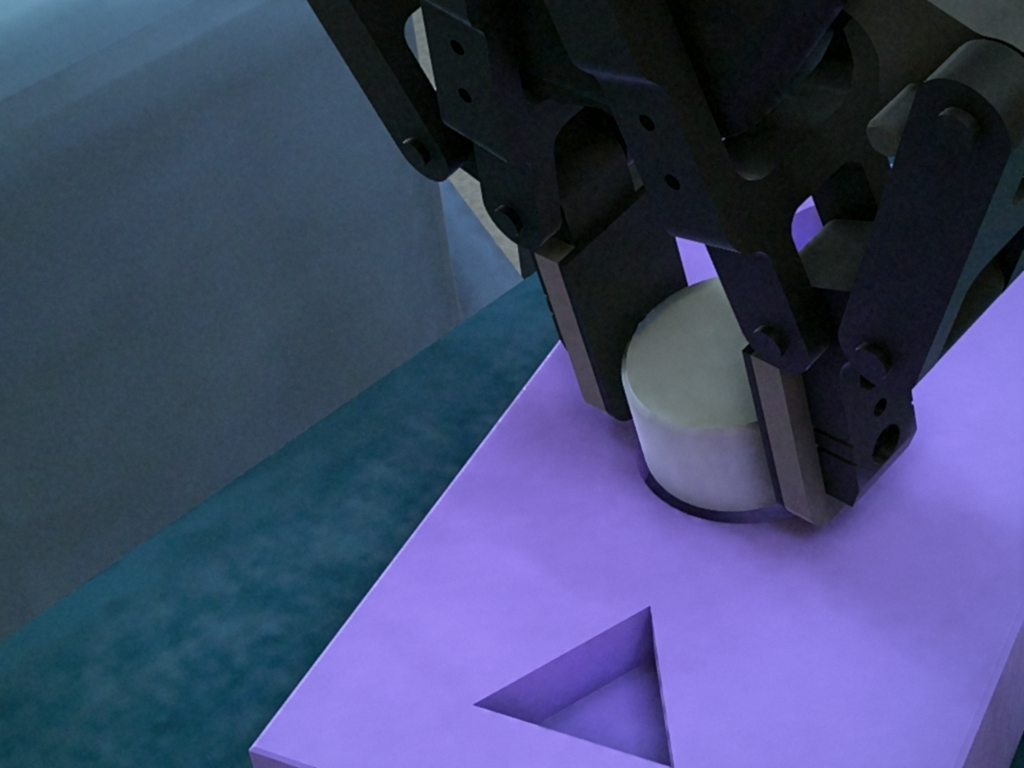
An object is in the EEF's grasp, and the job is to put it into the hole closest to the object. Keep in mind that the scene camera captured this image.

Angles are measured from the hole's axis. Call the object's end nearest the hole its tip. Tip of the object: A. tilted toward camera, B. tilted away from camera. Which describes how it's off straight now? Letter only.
B
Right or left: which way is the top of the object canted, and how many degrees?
Left, 7 degrees
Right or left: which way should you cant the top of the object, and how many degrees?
Right, 7 degrees
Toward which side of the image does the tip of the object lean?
Right
